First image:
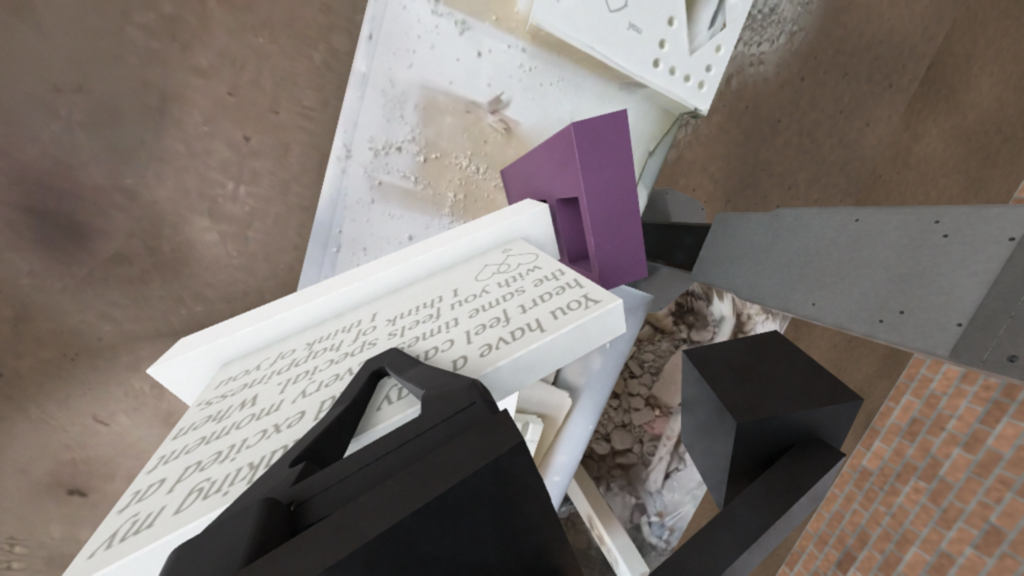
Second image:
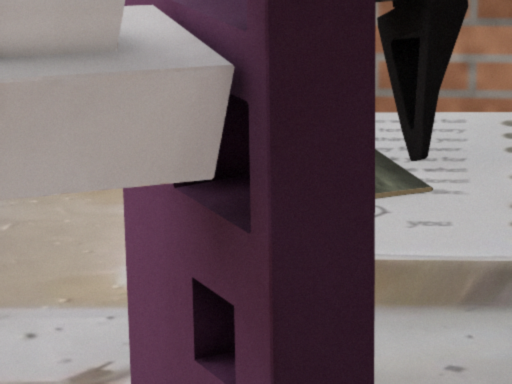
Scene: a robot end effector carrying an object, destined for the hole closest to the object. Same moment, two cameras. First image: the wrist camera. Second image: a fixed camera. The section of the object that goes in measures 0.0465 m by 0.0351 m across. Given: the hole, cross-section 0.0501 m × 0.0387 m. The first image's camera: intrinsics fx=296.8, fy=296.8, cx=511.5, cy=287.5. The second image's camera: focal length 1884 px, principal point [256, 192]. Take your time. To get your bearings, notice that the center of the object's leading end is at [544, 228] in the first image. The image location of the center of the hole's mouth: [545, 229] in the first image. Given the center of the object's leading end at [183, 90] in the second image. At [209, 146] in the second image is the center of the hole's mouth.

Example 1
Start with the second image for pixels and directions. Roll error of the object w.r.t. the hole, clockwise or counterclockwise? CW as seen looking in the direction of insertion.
clockwise
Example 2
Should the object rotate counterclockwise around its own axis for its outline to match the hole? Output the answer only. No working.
yes
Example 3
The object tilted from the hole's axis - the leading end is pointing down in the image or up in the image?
down
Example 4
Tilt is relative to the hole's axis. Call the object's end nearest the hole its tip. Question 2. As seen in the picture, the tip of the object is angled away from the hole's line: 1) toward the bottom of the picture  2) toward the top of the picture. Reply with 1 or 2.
1
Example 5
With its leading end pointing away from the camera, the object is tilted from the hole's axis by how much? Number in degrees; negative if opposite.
7
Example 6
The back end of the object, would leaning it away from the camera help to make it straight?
Yes
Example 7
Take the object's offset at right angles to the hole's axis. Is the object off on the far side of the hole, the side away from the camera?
No
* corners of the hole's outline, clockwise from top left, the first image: [532, 200], [546, 199], [559, 259], [544, 253]
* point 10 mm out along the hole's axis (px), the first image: [534, 232]
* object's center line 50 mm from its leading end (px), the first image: [489, 251]
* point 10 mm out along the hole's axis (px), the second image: [178, 152]
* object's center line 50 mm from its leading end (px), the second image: [27, 101]
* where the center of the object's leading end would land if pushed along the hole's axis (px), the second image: [202, 87]
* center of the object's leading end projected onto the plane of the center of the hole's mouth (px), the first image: [551, 226]
